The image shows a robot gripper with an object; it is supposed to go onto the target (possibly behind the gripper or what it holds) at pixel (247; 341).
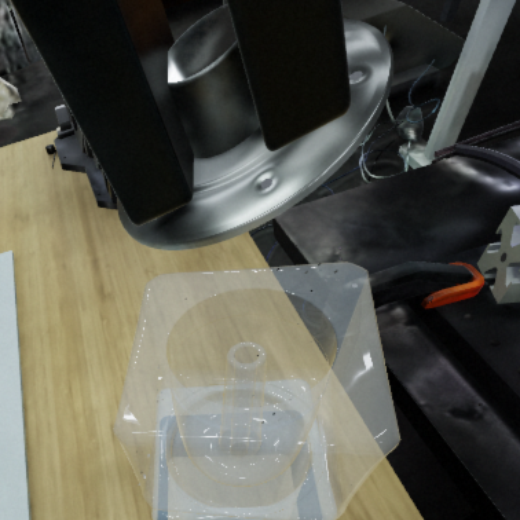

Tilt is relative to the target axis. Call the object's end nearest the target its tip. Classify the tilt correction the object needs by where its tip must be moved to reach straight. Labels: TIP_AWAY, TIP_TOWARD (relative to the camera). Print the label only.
TIP_TOWARD
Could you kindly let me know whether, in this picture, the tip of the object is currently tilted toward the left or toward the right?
The tip is tilted toward the right.
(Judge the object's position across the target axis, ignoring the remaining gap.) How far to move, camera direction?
2.7 mm away from the camera.
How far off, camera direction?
2.7 mm too close to the camera.
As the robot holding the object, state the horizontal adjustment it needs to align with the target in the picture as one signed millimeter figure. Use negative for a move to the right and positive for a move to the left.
-3.6 mm
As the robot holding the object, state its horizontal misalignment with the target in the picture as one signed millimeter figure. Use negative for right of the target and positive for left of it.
+3.6 mm
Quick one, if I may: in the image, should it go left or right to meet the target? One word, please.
right
